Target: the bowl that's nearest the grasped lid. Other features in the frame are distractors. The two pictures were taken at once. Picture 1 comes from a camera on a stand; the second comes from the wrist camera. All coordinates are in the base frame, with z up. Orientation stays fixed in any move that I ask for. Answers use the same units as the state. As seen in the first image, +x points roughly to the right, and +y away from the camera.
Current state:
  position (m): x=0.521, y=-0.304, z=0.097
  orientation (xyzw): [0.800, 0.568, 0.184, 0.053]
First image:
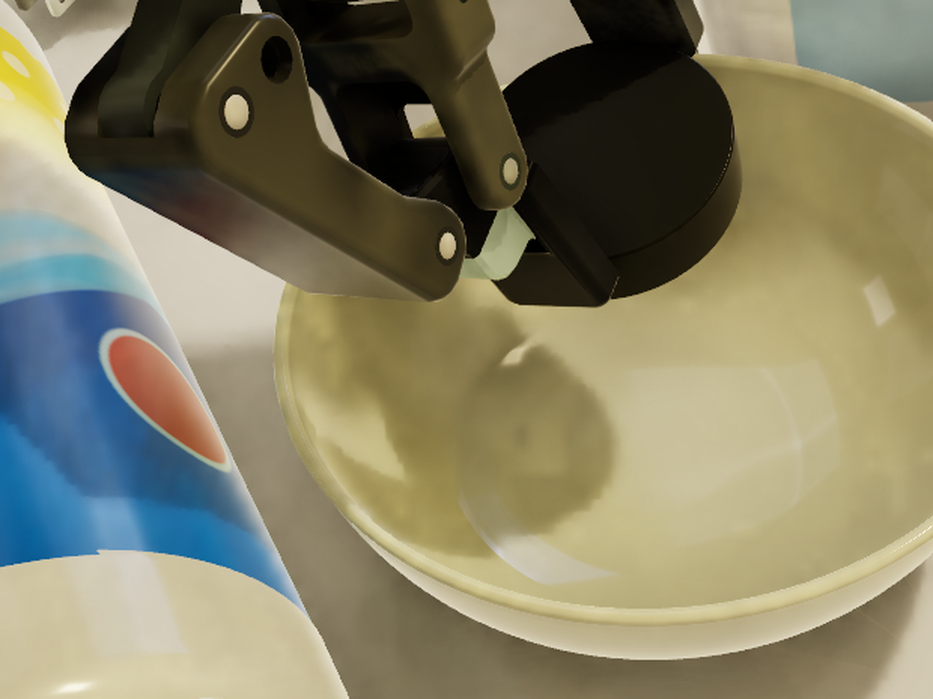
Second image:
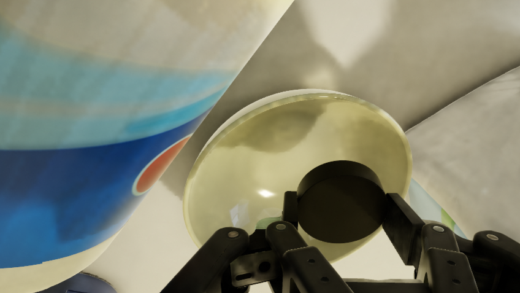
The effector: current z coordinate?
0.097
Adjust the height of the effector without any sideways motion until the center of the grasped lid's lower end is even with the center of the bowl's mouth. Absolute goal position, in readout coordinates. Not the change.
x=0.521, y=-0.304, z=0.088
